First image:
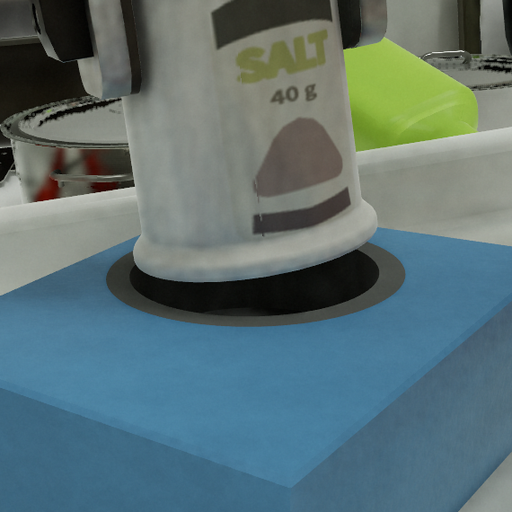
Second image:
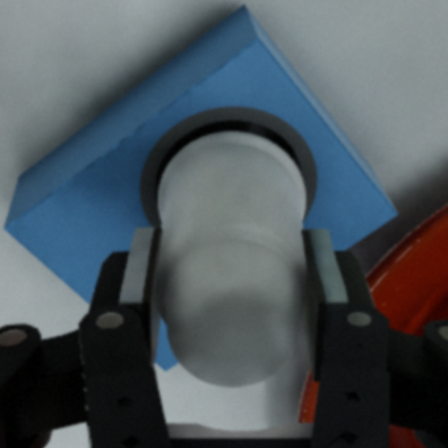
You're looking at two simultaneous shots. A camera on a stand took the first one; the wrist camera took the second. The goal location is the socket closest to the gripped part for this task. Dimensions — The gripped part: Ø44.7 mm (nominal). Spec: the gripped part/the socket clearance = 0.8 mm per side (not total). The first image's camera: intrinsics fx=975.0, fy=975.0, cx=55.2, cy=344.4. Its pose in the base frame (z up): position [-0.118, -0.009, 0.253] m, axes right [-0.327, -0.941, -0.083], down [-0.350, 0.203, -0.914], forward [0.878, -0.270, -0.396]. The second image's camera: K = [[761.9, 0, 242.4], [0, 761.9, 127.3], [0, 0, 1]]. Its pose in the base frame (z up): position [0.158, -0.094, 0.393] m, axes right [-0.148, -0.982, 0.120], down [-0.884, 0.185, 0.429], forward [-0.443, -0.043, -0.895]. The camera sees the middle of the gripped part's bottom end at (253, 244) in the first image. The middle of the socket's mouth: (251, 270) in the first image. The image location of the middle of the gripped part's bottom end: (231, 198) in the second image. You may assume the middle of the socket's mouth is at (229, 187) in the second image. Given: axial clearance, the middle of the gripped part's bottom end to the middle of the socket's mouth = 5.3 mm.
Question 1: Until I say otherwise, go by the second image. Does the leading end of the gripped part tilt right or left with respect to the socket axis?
right
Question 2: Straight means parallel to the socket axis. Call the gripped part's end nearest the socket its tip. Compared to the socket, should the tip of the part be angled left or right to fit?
Left.
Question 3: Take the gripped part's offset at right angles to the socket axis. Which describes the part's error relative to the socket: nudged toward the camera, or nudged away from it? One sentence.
It's nudged away from the camera.
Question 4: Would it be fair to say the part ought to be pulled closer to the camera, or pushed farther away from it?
pulled
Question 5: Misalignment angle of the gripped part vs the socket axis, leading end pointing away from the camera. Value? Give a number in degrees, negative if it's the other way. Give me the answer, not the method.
6
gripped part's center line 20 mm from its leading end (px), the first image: (238, 138)
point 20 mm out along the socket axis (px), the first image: (250, 166)
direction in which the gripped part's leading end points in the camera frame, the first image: [0.20, 0.92, 0.33]
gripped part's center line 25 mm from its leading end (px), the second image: (232, 238)
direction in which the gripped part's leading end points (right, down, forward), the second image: [-0.02, -0.35, 0.94]
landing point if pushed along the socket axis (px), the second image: (230, 189)
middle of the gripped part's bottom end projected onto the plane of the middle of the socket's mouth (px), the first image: (253, 271)
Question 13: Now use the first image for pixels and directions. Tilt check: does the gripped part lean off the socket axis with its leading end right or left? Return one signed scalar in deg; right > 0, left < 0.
7
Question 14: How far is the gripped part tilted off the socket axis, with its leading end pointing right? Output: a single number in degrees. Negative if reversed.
7
